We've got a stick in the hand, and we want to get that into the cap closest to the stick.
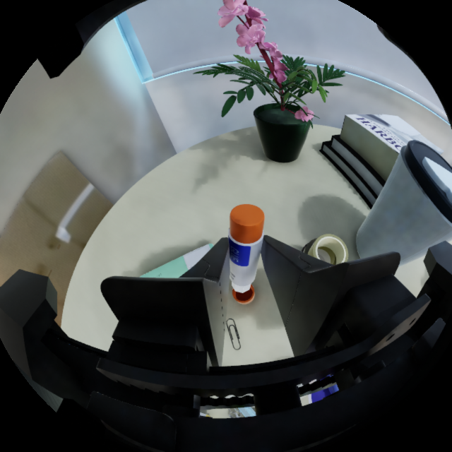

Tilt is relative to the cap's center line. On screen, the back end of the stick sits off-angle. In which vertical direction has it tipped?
Up
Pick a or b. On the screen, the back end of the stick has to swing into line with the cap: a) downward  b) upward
a
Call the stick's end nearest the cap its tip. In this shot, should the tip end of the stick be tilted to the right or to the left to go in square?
It should be tilted to the right.
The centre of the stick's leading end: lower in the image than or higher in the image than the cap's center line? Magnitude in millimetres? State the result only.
Higher, 3.8 mm
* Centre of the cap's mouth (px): (243, 291)
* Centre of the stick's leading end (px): (241, 284)
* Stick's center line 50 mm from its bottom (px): (244, 248)
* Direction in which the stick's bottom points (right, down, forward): [0.03, 0.72, 0.69]
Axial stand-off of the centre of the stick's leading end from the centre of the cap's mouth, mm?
Hard to tell from nearly end-on: about 16 to 34 mm. A side view would settle it.
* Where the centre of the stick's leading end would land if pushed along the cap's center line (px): (243, 288)
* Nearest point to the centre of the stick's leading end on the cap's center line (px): (241, 288)
